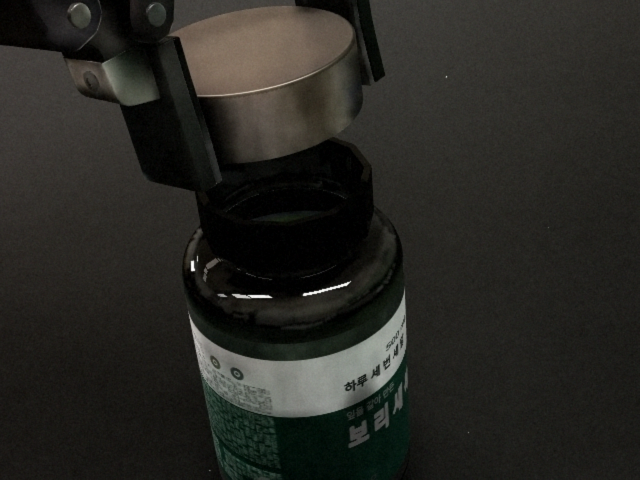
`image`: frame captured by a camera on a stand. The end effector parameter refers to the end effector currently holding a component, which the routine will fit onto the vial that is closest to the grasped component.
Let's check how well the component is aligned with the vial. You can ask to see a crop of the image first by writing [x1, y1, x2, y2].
[10, 0, 380, 370]
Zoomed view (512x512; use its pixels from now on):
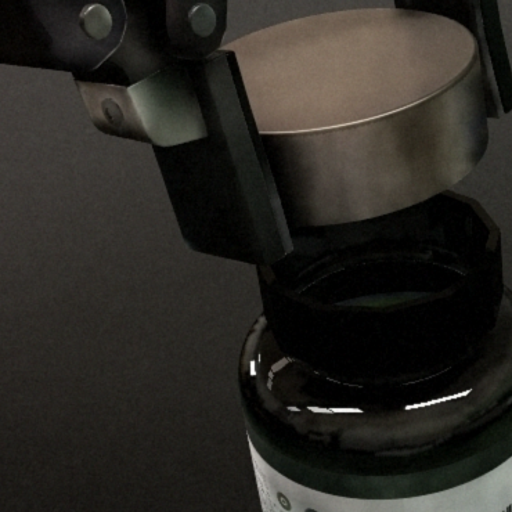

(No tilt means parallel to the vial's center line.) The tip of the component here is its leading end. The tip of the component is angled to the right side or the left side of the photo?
It is angled to the right side.

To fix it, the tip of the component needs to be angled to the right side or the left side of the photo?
It needs to be angled to the left side.

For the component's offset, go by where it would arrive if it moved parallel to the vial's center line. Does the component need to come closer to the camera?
No.

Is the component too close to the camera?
Yes.

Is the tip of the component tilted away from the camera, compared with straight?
No

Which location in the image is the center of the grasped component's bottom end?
(344, 154)

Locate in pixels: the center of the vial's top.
(377, 242)

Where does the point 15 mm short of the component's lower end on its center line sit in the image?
(330, 80)

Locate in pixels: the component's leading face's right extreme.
(487, 130)

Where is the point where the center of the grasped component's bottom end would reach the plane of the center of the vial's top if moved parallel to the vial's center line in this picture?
(356, 247)

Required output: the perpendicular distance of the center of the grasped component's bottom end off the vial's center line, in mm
4.3 mm
